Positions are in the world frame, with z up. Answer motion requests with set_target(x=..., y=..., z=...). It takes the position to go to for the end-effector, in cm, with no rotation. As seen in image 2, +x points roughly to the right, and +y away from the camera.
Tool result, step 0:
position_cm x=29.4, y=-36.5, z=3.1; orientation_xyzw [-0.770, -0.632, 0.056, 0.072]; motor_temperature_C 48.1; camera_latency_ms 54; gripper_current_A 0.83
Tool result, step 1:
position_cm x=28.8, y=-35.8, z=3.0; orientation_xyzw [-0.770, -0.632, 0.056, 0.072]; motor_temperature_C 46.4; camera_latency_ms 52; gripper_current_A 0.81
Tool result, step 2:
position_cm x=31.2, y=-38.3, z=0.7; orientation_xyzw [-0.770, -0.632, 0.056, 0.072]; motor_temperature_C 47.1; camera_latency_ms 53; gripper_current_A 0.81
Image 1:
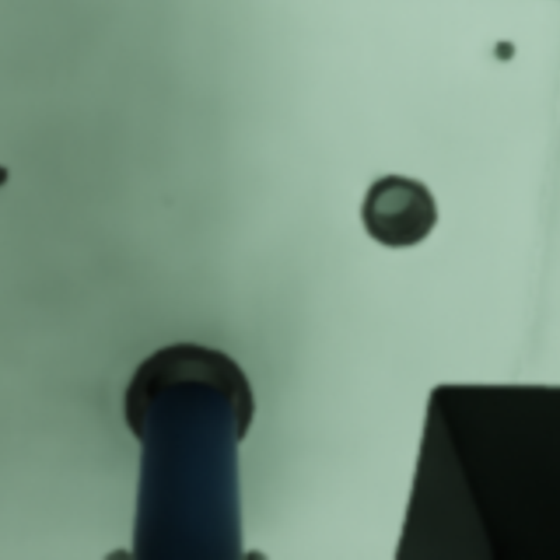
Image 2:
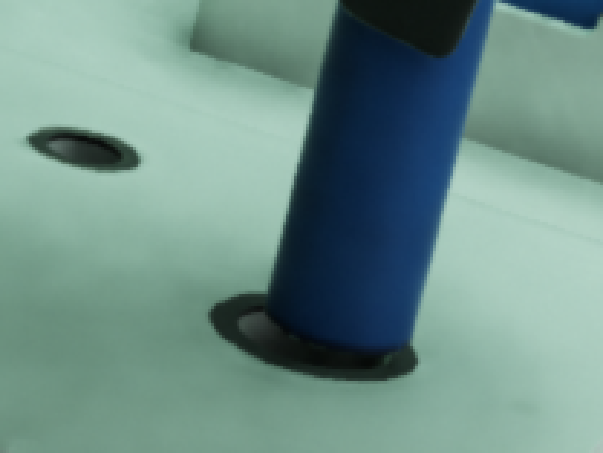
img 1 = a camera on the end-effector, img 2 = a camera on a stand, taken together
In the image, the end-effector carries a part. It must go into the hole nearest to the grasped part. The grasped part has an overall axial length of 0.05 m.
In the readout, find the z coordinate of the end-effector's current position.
0.7 cm

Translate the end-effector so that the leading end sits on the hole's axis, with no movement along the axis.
set_target(x=31.0, y=-38.3, z=0.7)

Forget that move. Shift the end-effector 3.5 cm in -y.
set_target(x=31.2, y=-41.8, z=0.7)

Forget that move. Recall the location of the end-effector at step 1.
x=28.8, y=-35.8, z=3.0
